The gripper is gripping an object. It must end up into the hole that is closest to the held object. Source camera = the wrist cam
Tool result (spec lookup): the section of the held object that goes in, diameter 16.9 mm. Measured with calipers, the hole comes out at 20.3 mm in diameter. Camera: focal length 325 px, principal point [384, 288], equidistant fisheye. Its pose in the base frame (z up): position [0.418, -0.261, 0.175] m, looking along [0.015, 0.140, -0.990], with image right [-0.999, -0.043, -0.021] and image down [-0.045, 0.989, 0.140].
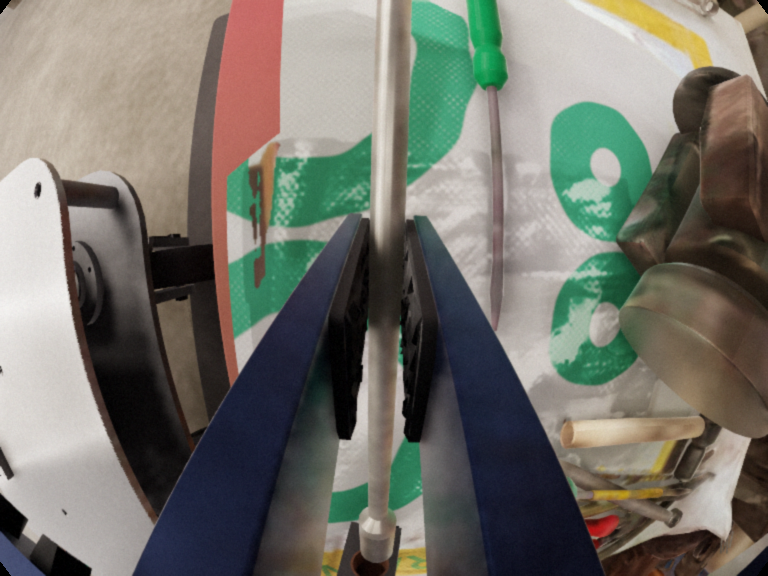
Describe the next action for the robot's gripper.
Move the object 4.1 mm to the left and 3.2 mm away from the viewer. Then push it straight in.
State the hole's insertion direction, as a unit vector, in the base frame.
[-0.03, 0.98, -0.21]
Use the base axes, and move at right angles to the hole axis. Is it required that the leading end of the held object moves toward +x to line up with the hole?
yes
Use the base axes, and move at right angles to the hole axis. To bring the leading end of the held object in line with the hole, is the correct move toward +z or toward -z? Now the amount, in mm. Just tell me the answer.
2.7 mm -z
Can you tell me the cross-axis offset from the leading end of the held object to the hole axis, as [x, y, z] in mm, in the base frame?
[4.4, -0.4, -2.7]
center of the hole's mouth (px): [369, 563]
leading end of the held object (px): [376, 549]
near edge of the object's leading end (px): [377, 563]
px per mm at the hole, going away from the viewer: 1.4
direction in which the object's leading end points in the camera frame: [-0.03, 0.93, 0.36]
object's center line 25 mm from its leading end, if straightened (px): [376, 529]
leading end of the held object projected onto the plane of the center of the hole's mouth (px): [377, 567]
